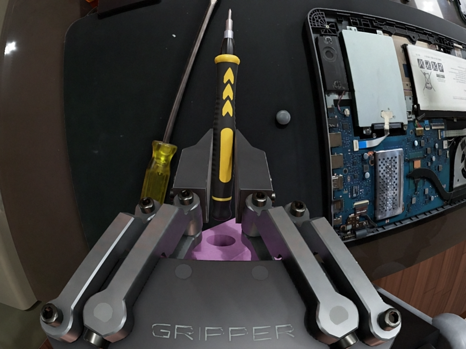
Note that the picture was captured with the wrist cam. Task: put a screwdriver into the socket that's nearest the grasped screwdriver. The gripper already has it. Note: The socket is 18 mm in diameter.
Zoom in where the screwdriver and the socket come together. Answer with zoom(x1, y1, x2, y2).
zoom(150, 150, 290, 290)
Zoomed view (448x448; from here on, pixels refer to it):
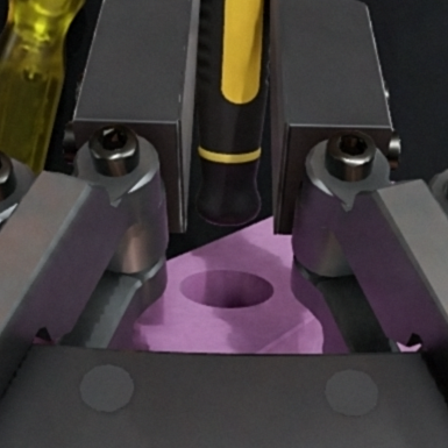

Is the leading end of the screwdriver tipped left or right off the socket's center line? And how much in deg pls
Right, 0.6°

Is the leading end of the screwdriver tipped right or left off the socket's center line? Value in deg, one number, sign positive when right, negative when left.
0.6

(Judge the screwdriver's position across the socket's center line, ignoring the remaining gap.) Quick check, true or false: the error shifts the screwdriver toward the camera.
False

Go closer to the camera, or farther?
Closer.

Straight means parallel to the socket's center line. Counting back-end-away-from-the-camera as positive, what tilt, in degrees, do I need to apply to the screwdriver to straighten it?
4.5 degrees
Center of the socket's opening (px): (226, 288)
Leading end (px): (227, 217)
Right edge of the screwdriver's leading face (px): (258, 218)
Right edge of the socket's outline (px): (274, 289)
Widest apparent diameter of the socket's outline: 95 px
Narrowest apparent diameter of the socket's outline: 38 px
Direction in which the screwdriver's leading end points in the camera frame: [-0.04, 0.98, 0.21]
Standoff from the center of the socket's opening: 11.1 mm
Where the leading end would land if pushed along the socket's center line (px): (225, 268)
